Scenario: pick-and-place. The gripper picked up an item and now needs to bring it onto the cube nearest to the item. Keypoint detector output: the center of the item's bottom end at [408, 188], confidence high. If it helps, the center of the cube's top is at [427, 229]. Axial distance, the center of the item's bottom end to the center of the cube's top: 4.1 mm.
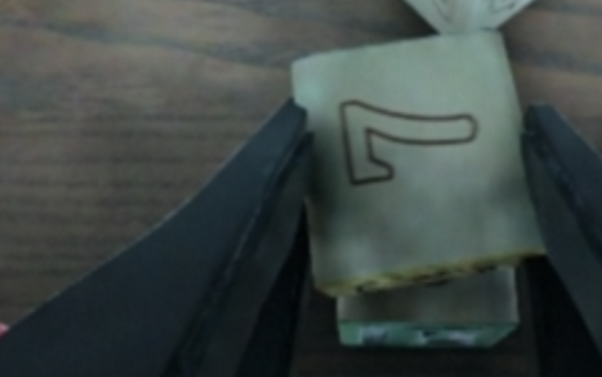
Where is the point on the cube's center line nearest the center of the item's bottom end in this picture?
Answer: [429, 222]
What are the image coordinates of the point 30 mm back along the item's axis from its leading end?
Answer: [415, 146]
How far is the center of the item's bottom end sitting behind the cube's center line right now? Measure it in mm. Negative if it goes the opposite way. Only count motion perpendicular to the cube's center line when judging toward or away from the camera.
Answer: 4.6
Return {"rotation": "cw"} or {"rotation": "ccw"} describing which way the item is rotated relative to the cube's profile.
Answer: {"rotation": "ccw"}
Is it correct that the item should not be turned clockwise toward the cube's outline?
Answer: No
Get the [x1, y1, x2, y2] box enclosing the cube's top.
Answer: [339, 144, 519, 326]
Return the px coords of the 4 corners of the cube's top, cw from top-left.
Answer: [346, 144], [502, 148], [519, 326], [339, 323]
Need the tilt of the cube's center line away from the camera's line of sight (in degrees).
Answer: 15.9 deg
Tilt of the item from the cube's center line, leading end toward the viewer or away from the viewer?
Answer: Away
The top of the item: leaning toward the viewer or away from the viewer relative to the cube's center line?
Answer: Toward
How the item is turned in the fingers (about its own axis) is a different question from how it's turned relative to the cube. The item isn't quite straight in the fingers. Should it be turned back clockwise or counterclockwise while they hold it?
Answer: It should be turned back clockwise, 10.9 degrees.
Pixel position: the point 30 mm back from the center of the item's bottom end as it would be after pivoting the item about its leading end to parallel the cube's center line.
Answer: [423, 115]
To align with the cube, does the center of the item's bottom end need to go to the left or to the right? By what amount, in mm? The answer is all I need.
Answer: Right, 4.7 mm
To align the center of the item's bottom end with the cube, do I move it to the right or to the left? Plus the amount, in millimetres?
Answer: Right, 4.7 mm
